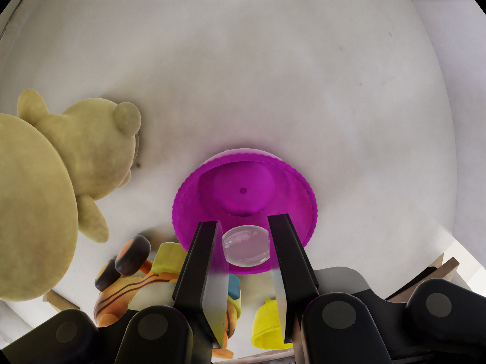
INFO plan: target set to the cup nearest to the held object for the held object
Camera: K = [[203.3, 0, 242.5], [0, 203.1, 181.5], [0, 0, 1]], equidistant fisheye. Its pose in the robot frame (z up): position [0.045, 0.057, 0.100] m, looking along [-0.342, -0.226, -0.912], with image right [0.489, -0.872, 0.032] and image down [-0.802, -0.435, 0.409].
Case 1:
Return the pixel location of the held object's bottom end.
[247, 241]

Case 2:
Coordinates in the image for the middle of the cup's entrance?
[245, 227]

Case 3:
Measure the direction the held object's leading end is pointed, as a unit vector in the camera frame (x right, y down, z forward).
[-0.02, -0.48, 0.88]

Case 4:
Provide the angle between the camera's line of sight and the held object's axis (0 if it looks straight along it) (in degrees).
46

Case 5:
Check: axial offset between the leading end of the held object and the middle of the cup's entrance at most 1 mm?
no

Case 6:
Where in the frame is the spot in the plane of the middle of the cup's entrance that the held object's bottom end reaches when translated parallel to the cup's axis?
[246, 228]

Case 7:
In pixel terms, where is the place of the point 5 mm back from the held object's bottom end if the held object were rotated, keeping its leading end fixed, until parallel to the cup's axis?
[247, 251]

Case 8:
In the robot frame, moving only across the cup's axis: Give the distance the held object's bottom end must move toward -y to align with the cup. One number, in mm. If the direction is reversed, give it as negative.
0

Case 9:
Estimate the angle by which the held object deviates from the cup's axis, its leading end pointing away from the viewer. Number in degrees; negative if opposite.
-5

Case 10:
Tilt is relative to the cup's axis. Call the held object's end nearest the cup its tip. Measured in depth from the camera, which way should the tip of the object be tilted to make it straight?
Away from the camera

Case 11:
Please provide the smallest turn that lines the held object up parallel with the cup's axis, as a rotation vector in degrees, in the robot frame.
[-2, 5, 0]

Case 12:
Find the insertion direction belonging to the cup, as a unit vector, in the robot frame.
[0.00, 0.00, -1.00]

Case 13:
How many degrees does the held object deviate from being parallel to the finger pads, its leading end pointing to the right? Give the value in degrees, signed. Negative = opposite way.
0
